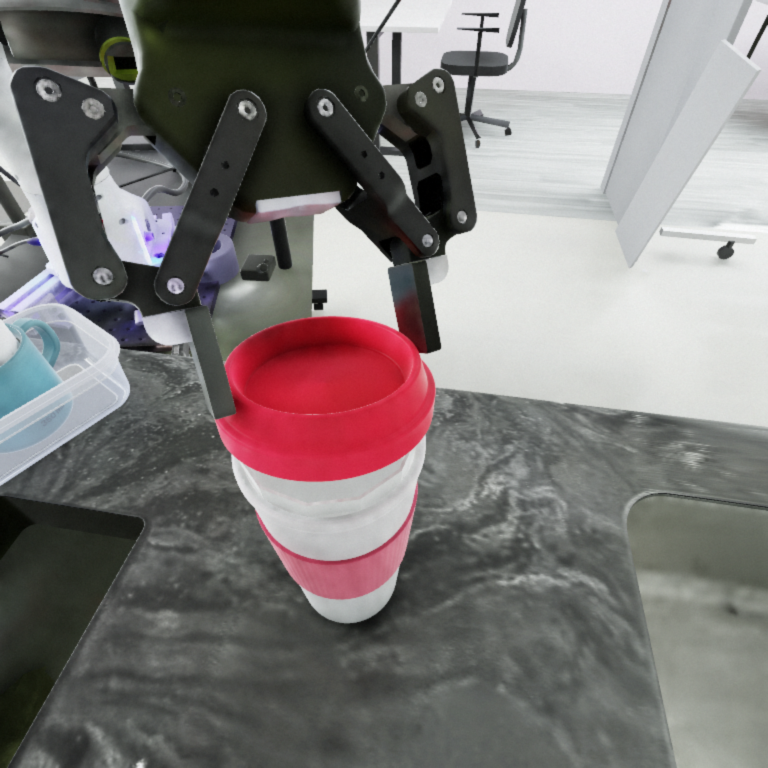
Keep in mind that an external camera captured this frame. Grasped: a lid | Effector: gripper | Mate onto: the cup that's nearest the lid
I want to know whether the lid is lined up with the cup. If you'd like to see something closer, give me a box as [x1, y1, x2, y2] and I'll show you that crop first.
[170, 260, 520, 610]
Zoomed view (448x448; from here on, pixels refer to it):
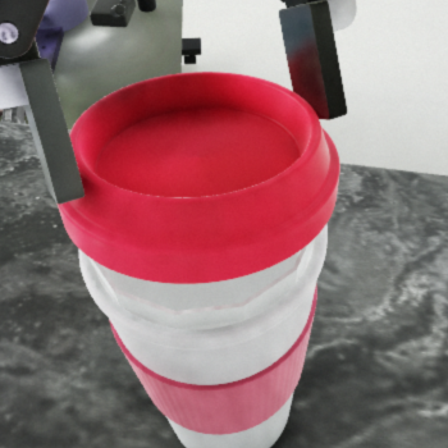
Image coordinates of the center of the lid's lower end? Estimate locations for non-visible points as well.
(201, 184)
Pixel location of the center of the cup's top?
(202, 210)
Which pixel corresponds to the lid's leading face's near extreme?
(218, 282)
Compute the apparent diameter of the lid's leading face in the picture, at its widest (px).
276 px
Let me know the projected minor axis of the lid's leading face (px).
166 px
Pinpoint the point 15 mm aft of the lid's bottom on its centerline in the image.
(198, 147)
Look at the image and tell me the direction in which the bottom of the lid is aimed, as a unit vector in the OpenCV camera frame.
[0.00, 0.83, 0.56]
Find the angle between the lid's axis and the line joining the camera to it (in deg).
53°
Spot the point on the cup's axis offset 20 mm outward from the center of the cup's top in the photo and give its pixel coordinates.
(196, 172)
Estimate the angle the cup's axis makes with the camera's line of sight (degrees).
39°
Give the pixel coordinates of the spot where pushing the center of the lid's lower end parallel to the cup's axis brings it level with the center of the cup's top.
(205, 211)
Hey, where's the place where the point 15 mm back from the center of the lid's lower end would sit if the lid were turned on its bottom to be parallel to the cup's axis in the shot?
(197, 153)
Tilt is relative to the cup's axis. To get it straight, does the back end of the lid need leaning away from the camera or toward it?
Toward the camera
